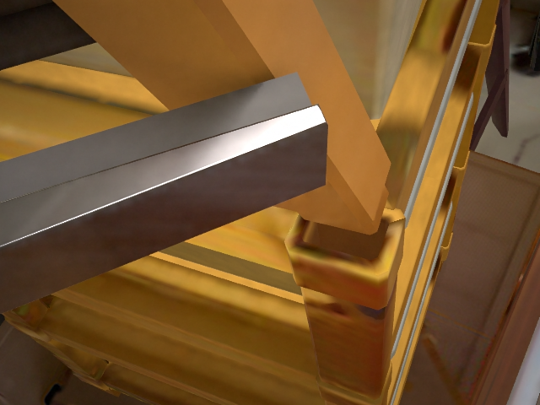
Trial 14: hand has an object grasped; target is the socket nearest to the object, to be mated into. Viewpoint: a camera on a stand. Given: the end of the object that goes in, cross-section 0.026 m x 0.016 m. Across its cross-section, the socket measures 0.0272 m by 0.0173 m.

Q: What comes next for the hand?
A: Tilt the object's top 13° right and 11° farther from the camera, pivoting on its leading end. Then slide it straight in.
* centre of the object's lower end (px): x=343, y=203
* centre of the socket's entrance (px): x=344, y=229
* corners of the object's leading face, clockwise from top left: x=314, y=173, x=390, y=188, x=375, y=236, x=299, y=218
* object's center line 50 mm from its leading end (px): x=292, y=135
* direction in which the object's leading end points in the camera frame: [0.35, 0.34, 0.87]
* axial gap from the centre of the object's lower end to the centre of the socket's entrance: 16.3 mm
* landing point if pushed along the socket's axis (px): x=345, y=229
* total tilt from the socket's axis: 17°
